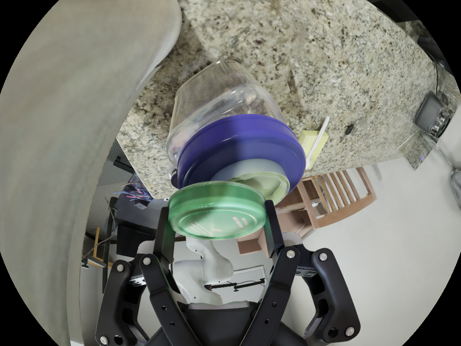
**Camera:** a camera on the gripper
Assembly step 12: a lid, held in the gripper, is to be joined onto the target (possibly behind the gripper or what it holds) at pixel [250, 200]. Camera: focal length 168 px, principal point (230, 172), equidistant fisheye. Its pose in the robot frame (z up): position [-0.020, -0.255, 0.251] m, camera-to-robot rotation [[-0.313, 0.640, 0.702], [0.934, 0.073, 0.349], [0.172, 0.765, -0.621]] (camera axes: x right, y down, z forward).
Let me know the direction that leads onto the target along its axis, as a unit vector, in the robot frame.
[0.00, 0.00, -1.00]
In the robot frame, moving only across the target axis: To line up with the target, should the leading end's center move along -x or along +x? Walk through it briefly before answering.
Move right ≈ 26.9 mm, along [-0.43, 0.90, 0.00]
Move to the far side ≈ 8.2 mm, along [0.90, 0.43, 0.00]
x: 26.9 × -0.43 + 8.2 × 0.9 = -4.2 mm
Final answer: -x
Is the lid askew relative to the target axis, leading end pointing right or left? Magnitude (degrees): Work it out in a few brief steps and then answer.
Leading end at (217, 209)
10 mm back along its center line: (217, 221)
If it were straight, that would be at (218, 221)
The difference has a component of 1.4 px left
At about 1.39 px/mm, that's 1.4 / 1.39 = 1.0 mm
Its tail end leans asin(1.0 / 10) = 6° that way, so its leading end points right
Final answer: right, 6 deg
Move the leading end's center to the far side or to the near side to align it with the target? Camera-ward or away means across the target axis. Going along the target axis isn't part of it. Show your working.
Leading end at (217, 209), target at (250, 200)
Gap along the axis ≈ 5.8 mm
Pushed straight on, it lands at (216, 202)
Its miss has a component of 5.0 px to the near side
Scale that way ≈ 0.61 px/mm
Offset = 5.0 / 0.61 = 8.2 mm
Final answer: far side
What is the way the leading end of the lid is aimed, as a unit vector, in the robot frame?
[-0.04, 0.09, -0.99]
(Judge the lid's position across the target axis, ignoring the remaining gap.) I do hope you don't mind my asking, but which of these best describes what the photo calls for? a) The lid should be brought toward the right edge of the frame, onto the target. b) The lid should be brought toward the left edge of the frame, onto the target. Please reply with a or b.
a
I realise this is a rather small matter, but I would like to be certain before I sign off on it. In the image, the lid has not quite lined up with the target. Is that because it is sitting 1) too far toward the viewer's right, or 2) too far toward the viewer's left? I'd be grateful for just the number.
2
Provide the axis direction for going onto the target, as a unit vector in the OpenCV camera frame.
[-0.17, -0.76, 0.62]
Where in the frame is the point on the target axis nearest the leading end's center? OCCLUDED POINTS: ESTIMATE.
(252, 206)
